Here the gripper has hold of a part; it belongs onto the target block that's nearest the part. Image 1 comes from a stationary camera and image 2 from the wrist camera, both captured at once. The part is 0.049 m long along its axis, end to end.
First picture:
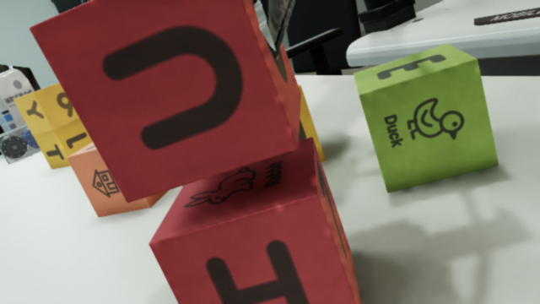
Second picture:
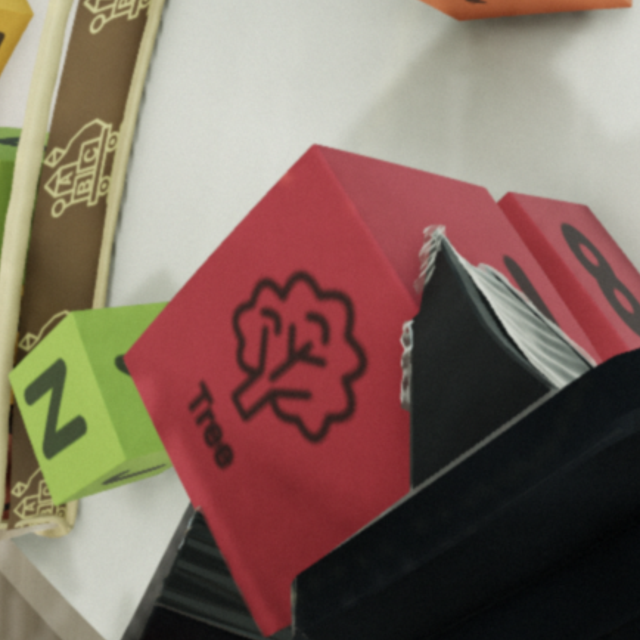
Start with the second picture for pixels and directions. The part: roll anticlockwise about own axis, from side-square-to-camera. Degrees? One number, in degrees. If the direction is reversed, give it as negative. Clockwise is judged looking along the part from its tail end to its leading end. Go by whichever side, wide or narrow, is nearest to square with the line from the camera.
24

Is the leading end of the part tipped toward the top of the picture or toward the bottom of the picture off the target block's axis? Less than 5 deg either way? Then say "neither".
neither

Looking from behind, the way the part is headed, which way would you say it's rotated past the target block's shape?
Clockwise.

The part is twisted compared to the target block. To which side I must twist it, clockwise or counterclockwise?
Counterclockwise

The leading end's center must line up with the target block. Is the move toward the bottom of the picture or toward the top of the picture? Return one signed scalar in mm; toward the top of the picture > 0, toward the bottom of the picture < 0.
-0.2

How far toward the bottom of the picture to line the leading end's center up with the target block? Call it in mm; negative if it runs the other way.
0.2

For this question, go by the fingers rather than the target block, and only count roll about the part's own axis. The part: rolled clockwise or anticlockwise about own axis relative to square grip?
clockwise

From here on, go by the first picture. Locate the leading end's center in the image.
(225, 142)

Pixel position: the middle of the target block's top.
(241, 182)

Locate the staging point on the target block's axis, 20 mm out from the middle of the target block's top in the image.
(218, 125)

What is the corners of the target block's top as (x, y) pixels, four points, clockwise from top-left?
(188, 175), (312, 135), (319, 193), (146, 244)

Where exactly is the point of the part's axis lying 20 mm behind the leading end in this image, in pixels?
(198, 82)

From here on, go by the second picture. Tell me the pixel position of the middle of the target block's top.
(493, 366)

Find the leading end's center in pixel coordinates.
(458, 375)

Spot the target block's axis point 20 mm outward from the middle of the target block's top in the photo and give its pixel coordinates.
(446, 380)

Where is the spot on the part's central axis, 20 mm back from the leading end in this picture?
(400, 386)

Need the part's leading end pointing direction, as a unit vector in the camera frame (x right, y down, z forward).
[0.51, -0.07, 0.85]

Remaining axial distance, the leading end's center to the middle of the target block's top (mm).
14.4 mm

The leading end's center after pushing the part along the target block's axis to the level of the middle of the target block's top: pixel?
(491, 365)

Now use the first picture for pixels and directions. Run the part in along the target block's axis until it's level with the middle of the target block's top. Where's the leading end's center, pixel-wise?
(241, 182)

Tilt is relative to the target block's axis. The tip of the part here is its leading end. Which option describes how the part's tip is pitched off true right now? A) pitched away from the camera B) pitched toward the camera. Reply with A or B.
A
